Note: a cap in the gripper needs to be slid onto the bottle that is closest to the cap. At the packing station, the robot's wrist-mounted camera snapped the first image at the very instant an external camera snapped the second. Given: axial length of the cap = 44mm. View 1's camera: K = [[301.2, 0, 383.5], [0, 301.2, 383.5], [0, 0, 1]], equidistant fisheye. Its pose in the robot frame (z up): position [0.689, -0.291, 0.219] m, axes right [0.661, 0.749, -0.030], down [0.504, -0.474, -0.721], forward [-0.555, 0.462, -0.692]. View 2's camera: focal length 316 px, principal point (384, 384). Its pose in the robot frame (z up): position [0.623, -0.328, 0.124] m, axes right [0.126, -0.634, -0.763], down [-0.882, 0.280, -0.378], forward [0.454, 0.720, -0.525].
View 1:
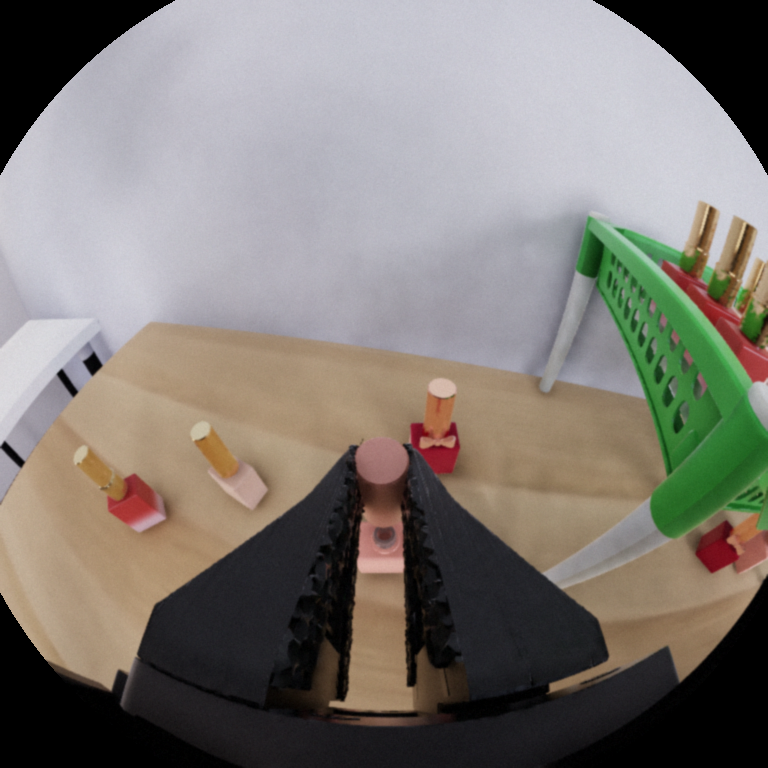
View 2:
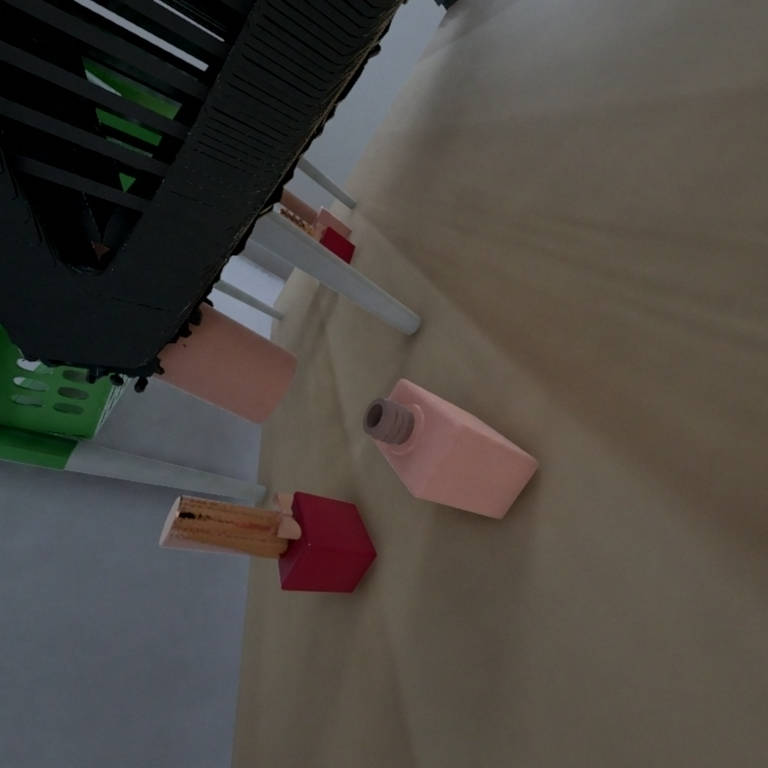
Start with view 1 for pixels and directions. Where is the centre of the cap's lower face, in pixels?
(383, 507)

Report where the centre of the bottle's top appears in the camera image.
(384, 533)

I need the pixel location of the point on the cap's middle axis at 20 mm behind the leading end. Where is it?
(382, 490)

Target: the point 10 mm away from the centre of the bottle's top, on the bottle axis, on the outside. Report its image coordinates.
(383, 527)

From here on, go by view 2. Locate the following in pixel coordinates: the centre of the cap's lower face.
(274, 388)

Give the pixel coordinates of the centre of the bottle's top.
(374, 415)

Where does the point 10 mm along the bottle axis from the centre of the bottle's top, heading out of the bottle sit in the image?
(342, 402)

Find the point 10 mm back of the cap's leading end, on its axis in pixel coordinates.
(230, 365)

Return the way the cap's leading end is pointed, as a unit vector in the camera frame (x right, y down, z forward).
[0.71, 0.47, 0.52]

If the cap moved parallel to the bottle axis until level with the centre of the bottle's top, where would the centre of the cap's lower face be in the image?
(367, 424)

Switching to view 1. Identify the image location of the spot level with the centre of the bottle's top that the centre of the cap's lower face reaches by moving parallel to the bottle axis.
(385, 527)

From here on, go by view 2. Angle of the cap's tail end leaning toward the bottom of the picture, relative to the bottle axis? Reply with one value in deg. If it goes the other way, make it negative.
-6

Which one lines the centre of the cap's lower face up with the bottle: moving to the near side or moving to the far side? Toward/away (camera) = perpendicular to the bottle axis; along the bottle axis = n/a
near side

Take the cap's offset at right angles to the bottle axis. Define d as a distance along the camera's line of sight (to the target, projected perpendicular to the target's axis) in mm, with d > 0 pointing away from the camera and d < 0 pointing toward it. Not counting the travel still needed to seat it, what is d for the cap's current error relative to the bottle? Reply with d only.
1

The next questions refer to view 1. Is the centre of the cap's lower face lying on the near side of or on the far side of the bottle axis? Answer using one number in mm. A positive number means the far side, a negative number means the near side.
3

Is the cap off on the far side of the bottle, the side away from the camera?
Yes

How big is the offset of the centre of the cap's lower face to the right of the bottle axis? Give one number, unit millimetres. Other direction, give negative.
1

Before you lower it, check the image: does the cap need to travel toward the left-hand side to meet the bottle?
Yes
